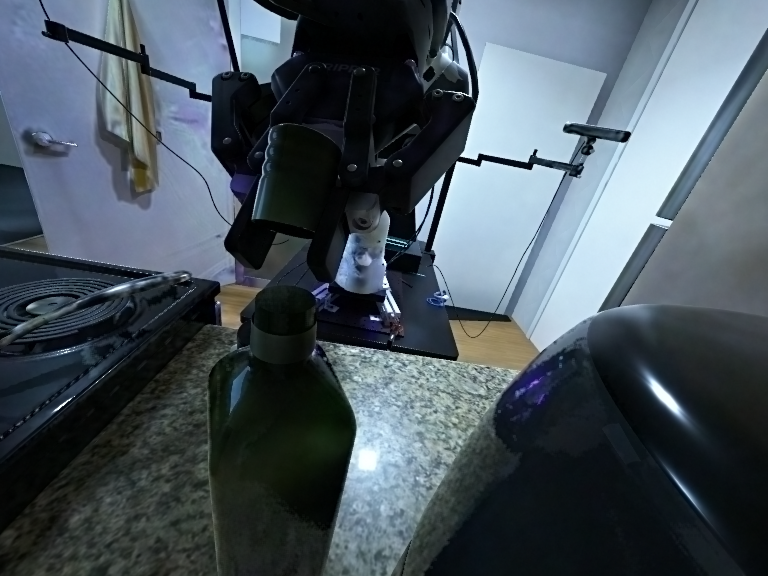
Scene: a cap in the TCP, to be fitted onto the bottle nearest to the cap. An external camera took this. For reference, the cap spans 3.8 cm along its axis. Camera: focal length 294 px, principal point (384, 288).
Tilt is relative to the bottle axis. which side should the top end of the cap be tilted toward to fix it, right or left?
left
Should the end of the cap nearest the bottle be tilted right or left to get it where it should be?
right
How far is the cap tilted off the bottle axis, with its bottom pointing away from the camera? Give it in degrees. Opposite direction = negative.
-26.1
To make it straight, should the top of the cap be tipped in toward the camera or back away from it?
It should be tipped 26.1 degrees in toward the camera.
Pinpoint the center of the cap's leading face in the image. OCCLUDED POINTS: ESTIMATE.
(290, 230)
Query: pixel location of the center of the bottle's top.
(286, 298)
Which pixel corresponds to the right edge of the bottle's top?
(316, 299)
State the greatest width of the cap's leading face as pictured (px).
77 px
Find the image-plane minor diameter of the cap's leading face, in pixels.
11 px
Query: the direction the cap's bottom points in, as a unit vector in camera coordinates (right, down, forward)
[-0.19, 0.98, -0.03]
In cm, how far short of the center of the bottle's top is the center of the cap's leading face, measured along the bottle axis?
3.32 cm
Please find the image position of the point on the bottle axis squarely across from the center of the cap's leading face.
(290, 230)
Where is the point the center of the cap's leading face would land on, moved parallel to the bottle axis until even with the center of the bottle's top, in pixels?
(285, 298)
